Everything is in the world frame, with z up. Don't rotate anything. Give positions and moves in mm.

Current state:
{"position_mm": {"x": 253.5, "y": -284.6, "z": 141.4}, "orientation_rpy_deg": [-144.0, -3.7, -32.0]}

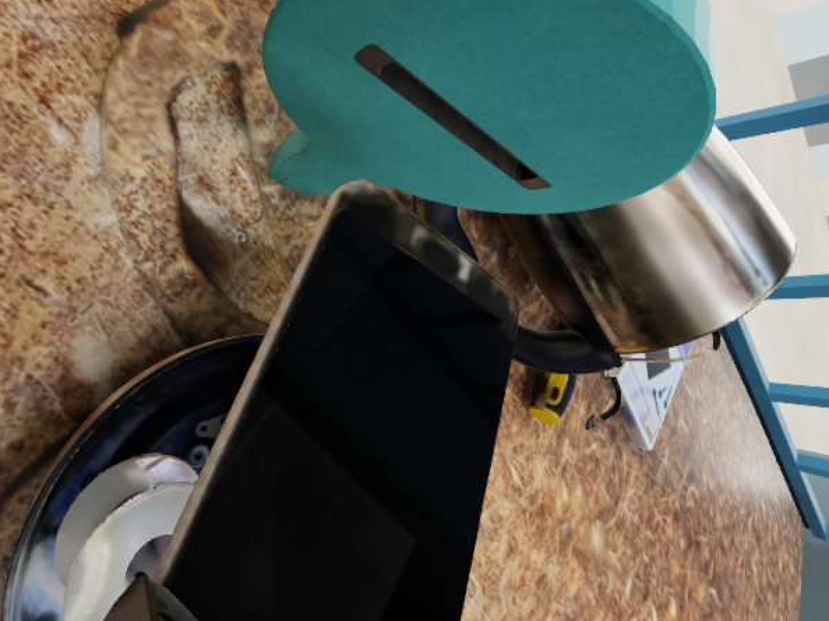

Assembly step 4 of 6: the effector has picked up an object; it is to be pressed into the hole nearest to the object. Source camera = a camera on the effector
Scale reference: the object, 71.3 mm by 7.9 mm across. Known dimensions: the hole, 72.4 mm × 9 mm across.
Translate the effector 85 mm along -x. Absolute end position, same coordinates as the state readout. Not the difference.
{"x": 168.5, "y": -284.6, "z": 141.4}

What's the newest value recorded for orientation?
[-144.0, -3.7, -32.0]
